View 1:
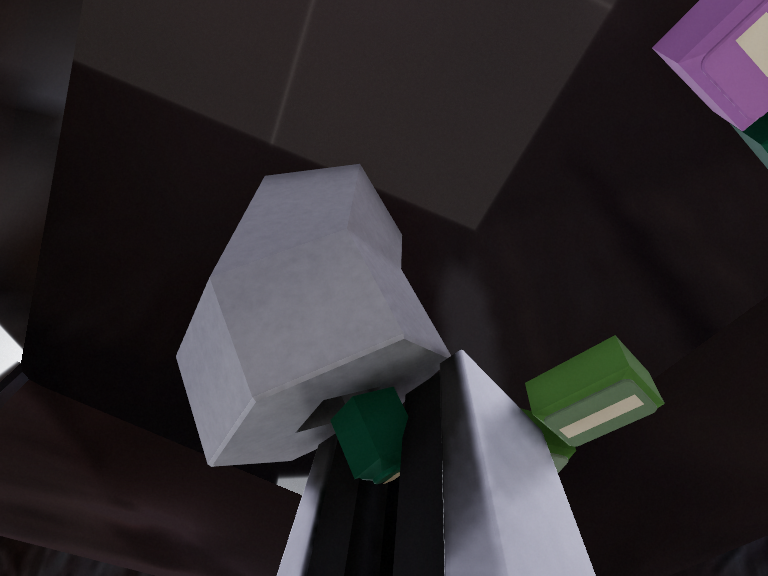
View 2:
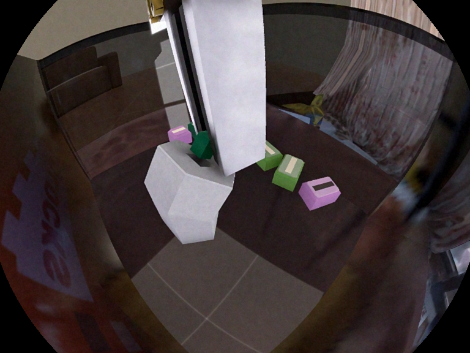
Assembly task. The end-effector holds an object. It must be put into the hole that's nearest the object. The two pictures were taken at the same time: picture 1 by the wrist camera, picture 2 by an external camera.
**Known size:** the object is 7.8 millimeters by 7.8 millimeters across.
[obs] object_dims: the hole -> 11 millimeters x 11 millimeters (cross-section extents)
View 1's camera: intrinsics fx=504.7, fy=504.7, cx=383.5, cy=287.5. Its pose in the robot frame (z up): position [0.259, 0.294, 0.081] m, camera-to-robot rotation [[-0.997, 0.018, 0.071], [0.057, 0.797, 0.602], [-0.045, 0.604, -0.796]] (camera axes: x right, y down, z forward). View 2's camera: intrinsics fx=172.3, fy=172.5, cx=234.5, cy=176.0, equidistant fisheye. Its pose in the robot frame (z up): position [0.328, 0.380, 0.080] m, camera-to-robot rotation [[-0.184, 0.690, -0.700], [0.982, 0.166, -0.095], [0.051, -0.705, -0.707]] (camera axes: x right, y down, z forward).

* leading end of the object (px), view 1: (361, 403)
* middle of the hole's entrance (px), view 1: (338, 409)
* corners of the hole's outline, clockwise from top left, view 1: (323, 400), (382, 386), (351, 417), (294, 433)
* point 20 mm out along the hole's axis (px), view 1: (394, 537)
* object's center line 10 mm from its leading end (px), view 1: (389, 464)
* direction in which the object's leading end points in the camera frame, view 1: [-0.42, -0.79, 0.44]
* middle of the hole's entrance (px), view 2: (200, 160)
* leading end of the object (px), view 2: (200, 154)
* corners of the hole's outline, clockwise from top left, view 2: (185, 153), (200, 155), (215, 167), (200, 166)
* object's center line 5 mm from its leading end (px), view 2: (204, 145)
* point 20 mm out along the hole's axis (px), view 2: (222, 121)
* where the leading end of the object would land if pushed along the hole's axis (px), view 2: (198, 156)
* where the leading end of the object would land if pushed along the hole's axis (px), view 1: (358, 396)

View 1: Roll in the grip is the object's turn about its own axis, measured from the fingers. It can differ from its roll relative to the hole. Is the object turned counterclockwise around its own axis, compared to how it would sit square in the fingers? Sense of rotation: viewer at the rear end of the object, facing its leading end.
yes

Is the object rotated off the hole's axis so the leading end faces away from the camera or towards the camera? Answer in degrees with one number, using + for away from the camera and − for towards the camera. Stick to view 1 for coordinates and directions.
0

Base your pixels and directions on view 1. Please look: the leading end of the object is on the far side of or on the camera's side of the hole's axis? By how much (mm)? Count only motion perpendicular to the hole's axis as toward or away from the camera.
1.6 mm to the camera's side
